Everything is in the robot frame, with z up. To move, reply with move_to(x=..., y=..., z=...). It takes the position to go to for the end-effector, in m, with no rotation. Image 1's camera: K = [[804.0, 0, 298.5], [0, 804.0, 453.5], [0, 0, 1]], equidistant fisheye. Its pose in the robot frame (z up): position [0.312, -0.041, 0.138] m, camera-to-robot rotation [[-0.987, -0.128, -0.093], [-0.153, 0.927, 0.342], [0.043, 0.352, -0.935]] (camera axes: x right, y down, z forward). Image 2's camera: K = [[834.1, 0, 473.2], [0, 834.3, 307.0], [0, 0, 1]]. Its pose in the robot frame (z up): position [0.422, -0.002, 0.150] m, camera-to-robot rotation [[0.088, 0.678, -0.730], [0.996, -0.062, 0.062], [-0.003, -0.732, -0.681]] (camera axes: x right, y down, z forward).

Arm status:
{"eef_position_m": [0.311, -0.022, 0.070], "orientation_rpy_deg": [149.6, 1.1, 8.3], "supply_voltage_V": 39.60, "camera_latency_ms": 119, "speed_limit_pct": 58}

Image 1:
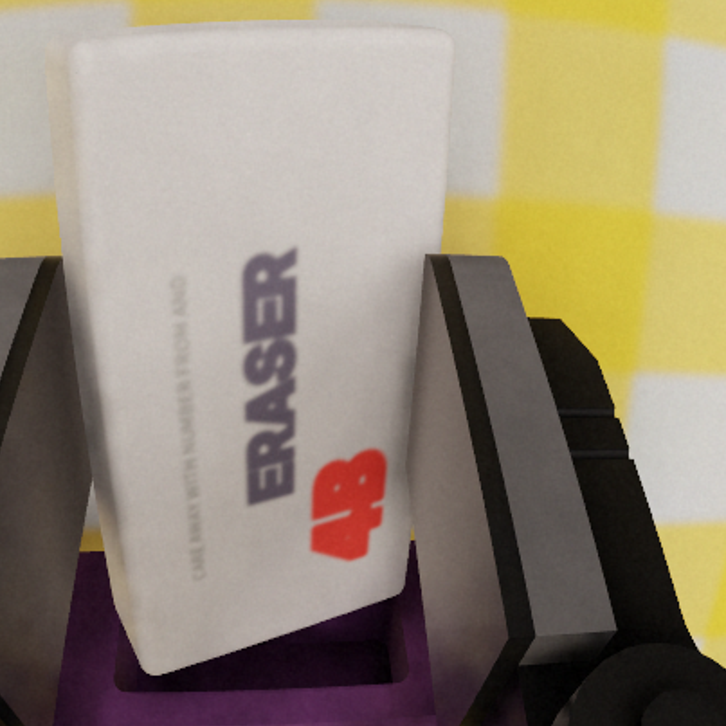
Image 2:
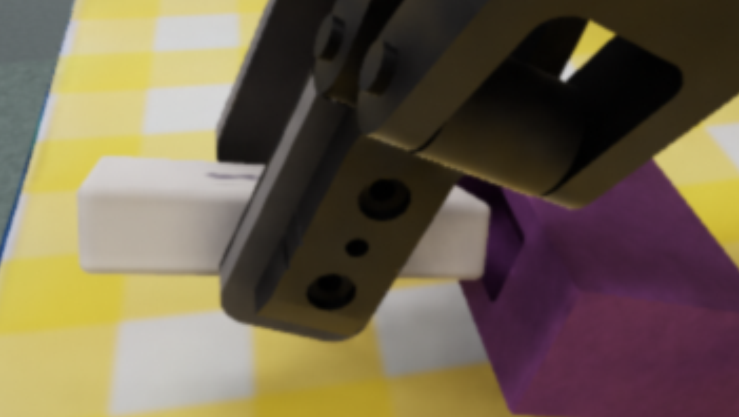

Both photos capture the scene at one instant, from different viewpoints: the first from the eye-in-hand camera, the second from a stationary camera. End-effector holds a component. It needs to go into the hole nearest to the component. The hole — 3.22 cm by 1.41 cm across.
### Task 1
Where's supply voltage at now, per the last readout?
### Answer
39.60 V
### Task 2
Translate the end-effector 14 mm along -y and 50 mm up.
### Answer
move_to(x=0.311, y=-0.036, z=0.120)
